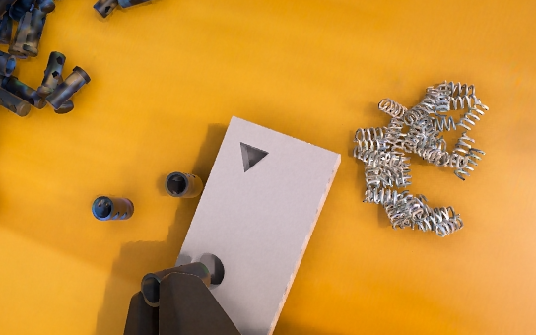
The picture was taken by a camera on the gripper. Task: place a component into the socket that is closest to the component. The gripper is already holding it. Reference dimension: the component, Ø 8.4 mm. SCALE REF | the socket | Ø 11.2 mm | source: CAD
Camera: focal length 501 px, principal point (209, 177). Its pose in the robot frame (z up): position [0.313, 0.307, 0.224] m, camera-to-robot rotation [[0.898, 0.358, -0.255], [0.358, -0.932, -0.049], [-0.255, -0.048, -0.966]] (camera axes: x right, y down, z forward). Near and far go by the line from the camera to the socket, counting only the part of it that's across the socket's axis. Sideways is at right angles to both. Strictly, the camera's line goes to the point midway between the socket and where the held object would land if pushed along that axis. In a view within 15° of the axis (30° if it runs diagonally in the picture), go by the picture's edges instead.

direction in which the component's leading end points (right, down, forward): [0.63, -0.03, 0.77]
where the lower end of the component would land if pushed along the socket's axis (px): (213, 269)
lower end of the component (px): (199, 276)
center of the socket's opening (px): (206, 271)

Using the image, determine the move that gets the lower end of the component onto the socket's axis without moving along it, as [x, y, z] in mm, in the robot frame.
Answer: [-1.9, -1.5, 0.0]
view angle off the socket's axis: 17 degrees
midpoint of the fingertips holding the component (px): (166, 285)

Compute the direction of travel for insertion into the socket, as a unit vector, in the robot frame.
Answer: [0.00, 0.00, -1.00]

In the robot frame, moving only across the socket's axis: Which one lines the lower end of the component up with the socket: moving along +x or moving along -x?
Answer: -x
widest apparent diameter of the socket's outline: 37 px
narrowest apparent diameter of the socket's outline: 35 px

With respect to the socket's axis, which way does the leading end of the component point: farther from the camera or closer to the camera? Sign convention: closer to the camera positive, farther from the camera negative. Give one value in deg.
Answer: 24

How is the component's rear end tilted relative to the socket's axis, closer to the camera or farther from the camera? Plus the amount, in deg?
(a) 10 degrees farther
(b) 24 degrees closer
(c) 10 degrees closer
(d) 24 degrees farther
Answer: d
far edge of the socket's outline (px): (190, 279)
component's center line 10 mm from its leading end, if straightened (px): (188, 282)

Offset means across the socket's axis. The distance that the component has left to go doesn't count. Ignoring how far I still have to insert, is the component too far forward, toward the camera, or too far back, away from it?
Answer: It's too far forward.

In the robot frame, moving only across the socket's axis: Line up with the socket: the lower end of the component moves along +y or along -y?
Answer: -y
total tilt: 25 degrees
